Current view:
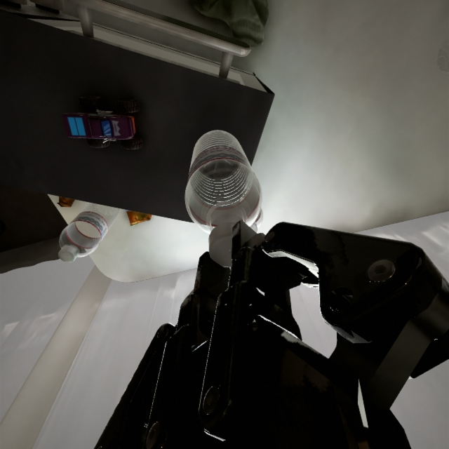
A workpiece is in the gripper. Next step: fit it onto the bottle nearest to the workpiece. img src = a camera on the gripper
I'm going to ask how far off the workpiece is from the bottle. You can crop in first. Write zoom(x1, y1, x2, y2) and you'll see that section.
zoom(170, 160, 270, 260)
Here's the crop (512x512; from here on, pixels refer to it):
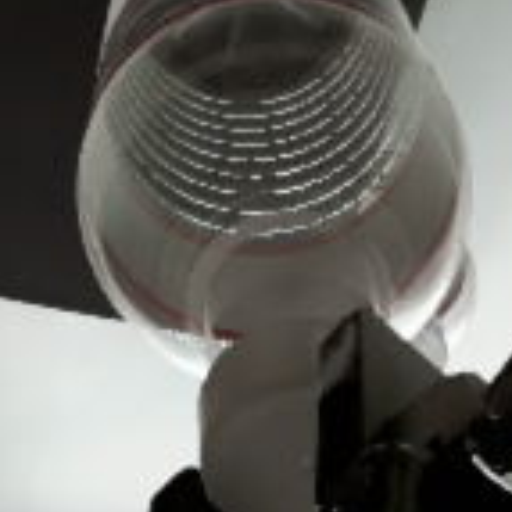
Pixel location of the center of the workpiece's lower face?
(302, 409)
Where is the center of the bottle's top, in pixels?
(290, 306)
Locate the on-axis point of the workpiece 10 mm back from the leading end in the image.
(307, 453)
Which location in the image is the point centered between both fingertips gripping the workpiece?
(317, 448)
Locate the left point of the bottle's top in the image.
(187, 319)
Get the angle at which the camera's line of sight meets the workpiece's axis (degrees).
34
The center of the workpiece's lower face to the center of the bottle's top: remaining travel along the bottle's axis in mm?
14.9 mm
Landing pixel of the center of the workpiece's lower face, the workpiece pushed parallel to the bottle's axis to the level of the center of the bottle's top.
(294, 350)
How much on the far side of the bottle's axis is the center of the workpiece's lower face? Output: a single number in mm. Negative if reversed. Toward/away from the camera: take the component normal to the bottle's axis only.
7.1
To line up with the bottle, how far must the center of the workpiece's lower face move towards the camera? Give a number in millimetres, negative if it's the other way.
7.1
